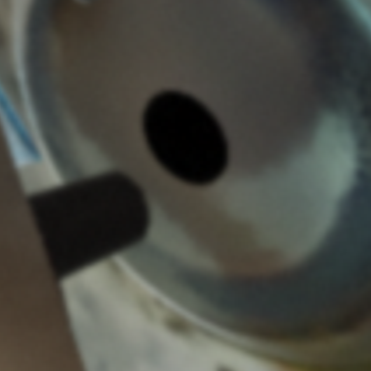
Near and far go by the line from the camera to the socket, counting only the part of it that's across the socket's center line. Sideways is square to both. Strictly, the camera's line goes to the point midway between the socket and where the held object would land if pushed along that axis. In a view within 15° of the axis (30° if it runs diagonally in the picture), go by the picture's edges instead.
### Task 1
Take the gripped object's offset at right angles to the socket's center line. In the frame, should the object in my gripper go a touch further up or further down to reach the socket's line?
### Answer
up
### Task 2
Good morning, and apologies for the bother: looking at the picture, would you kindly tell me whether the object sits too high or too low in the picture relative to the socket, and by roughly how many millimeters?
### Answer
Too low, by 4.6 mm
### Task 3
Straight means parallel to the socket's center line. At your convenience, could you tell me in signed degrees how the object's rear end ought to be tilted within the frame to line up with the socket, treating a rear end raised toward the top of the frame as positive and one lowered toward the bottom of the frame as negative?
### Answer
-11°
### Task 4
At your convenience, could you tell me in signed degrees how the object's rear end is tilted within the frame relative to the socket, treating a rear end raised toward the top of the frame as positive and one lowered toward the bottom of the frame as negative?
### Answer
+11°
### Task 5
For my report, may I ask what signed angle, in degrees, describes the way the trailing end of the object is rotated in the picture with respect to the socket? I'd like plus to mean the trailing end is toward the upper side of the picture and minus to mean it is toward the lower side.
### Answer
+11°
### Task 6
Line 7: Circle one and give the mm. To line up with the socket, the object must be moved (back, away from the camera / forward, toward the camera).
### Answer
Back, away from the camera, 1.6 mm
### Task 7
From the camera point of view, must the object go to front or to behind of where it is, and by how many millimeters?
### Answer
To behind, 1.6 mm
